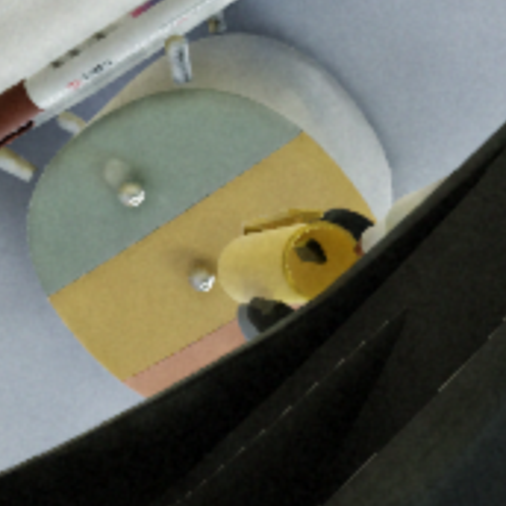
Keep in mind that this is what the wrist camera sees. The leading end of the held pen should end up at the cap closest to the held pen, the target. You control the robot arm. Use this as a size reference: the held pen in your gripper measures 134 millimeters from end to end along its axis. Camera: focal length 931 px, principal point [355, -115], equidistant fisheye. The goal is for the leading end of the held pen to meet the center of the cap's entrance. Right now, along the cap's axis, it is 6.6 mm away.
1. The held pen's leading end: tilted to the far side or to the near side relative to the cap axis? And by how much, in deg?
Can't tell exactly from this view: probably between 20° to the near side and 40° to the far side. A closer look or another angle would help.

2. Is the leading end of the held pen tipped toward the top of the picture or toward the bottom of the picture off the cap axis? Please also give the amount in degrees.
Unclear from this view: somewhere between 29° up and 31° down. A closer look or another angle would help.

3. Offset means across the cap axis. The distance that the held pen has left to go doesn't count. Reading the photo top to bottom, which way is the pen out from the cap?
Toward the top

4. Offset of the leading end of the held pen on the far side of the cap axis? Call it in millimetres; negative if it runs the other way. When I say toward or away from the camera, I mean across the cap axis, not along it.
+2.6

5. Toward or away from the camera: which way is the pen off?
Away from the camera

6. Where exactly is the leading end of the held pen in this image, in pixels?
[357, 250]

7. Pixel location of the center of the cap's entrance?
[322, 262]

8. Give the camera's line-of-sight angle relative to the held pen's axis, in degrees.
32°

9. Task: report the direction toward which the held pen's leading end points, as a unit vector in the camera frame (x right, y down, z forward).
[-0.49, 0.49, 0.72]

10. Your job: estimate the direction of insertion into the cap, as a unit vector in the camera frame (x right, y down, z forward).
[-0.32, 0.41, 0.85]

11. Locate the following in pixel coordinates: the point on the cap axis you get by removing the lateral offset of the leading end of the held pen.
[338, 260]

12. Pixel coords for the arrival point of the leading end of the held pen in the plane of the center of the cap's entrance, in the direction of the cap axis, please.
[340, 253]
